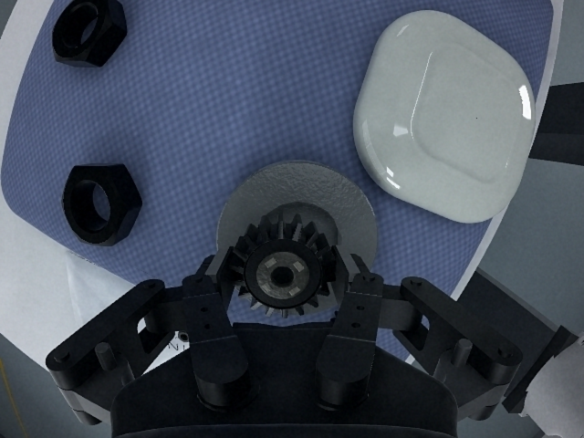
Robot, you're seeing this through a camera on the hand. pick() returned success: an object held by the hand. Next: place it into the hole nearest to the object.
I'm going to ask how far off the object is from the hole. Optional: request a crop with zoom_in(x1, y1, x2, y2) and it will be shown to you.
zoom_in(160, 130, 360, 330)
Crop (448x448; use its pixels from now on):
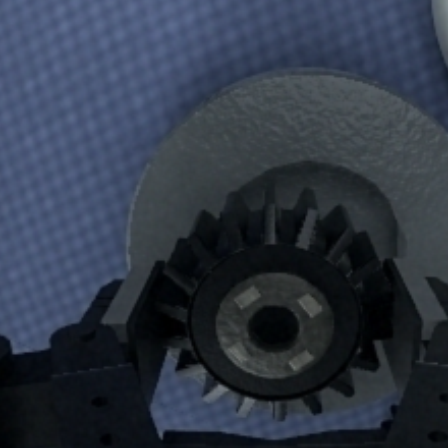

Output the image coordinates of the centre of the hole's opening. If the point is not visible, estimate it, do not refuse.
(309, 258)

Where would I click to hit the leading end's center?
(275, 287)

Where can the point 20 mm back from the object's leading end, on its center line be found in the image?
(274, 323)

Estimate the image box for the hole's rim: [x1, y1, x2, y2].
[210, 160, 406, 347]

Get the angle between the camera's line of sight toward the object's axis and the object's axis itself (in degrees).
22°

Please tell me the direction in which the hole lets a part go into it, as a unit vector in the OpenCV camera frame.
[-0.02, -0.24, 0.97]

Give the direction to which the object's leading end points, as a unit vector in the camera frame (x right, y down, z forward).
[-0.03, -0.25, 0.97]

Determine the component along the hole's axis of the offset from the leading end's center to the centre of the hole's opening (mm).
21.5 mm

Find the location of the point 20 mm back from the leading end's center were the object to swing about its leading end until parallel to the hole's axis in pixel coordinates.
(274, 322)

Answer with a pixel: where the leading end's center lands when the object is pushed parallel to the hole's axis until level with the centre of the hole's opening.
(275, 258)

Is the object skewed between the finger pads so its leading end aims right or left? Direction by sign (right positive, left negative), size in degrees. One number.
0

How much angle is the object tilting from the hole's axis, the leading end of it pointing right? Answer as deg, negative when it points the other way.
0

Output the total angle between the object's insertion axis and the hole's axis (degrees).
1°
